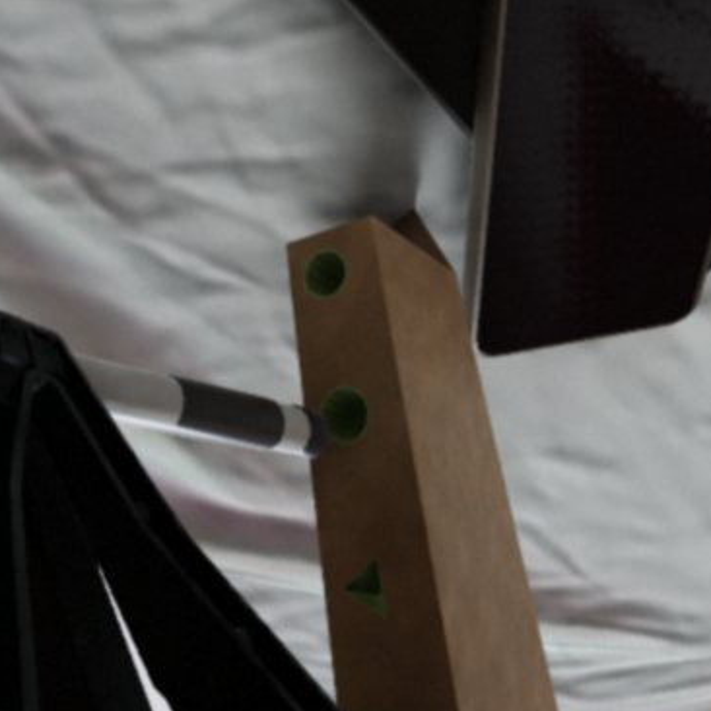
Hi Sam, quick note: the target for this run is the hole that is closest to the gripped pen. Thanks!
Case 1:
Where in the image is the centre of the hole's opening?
[344, 414]
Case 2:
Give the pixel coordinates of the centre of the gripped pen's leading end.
[311, 433]
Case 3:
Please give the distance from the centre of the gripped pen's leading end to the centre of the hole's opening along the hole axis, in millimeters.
11.4
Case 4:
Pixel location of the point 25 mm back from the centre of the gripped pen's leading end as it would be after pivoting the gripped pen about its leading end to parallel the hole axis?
[242, 409]
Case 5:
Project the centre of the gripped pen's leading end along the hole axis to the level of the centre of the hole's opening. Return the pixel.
[339, 443]
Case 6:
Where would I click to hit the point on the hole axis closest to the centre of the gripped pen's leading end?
[316, 403]
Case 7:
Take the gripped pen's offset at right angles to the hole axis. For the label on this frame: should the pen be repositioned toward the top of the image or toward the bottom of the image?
Top
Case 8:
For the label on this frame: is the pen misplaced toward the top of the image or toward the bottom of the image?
Bottom
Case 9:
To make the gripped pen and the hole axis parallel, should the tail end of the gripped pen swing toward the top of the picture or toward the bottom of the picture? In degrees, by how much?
4 degrees up
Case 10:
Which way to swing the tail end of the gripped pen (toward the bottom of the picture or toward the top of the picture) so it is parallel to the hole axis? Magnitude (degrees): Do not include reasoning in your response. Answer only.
4 degrees up
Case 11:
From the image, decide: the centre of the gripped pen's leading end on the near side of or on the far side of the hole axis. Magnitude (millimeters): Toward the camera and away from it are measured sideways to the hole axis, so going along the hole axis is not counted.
0.7 mm to the near side
